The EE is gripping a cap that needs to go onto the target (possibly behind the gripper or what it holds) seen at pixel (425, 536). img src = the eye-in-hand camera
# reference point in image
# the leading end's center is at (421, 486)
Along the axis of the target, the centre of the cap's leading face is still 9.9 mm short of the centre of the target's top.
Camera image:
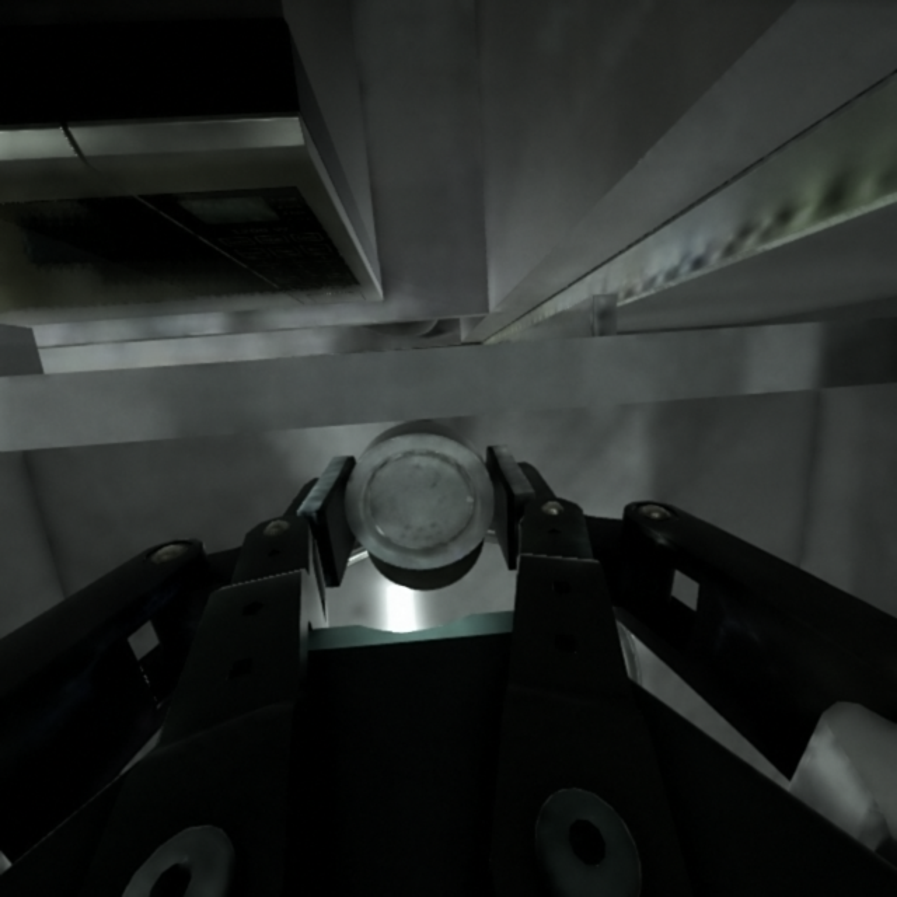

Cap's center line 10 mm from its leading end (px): (421, 501)
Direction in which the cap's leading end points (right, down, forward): [-0.05, -0.32, 0.95]
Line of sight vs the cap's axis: 25 deg
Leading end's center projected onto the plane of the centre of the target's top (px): (421, 478)
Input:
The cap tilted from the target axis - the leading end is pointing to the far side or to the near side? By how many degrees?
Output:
8 deg to the near side
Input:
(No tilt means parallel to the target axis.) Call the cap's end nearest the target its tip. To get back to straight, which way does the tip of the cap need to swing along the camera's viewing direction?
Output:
Away from the camera
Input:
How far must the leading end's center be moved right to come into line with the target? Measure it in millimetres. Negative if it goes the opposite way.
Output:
+1.1
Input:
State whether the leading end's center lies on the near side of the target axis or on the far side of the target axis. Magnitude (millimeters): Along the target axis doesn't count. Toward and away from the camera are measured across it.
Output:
20.4 mm to the near side
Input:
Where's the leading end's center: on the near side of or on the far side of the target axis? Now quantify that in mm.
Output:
20.4 mm to the near side
